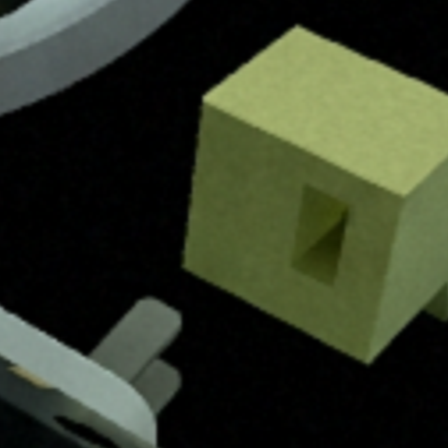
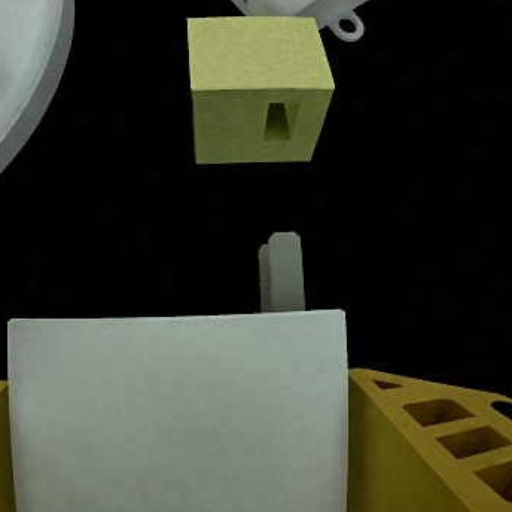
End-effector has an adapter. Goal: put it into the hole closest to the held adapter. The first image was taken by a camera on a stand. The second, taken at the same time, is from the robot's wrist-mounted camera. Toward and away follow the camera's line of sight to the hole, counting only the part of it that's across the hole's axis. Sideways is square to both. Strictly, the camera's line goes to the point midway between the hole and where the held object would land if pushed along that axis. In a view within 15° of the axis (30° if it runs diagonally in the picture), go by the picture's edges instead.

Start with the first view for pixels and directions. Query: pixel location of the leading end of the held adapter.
(165, 338)

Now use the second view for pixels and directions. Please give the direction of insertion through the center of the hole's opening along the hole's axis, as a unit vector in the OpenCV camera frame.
[-0.01, -0.92, 0.39]

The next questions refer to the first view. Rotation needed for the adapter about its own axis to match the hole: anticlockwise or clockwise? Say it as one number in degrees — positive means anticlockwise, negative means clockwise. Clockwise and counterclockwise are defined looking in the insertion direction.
+3

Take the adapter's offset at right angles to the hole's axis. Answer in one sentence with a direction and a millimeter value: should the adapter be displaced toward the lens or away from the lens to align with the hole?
It should be displaced 2.4 mm toward the lens.

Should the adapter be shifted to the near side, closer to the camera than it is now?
Yes

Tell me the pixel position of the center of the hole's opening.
(319, 236)

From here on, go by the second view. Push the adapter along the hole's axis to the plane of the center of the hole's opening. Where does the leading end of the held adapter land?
(262, 124)

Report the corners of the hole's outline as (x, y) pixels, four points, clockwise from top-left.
(269, 103), (300, 103), (290, 140), (262, 140)

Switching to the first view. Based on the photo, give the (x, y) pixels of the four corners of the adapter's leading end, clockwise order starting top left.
(145, 293), (186, 317), (185, 381), (146, 358)

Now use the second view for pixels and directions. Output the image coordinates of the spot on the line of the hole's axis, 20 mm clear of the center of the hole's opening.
(291, 194)

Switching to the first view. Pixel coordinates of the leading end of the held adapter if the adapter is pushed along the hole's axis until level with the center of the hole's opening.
(292, 225)

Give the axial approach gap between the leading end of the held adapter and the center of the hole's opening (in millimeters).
30.4 mm

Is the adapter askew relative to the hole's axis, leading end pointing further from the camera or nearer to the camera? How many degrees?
Nearer, 10 deg

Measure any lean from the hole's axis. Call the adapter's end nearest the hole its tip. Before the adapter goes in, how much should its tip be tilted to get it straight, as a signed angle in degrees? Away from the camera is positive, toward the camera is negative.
+10°

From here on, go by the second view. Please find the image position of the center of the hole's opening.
(280, 122)

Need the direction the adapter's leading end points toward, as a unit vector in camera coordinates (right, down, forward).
[-0.03, -0.98, 0.19]

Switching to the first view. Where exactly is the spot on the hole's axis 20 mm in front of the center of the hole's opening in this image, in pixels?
(239, 309)

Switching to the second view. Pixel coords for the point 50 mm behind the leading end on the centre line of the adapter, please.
(285, 472)

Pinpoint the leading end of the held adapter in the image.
(277, 239)

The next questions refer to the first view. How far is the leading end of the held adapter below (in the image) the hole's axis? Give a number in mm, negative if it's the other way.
-3.7

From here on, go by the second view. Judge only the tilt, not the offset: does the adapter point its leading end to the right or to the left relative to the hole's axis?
Right

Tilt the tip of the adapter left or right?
Left

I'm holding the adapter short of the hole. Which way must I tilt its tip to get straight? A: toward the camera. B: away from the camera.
B

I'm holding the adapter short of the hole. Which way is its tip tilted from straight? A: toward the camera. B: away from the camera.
A
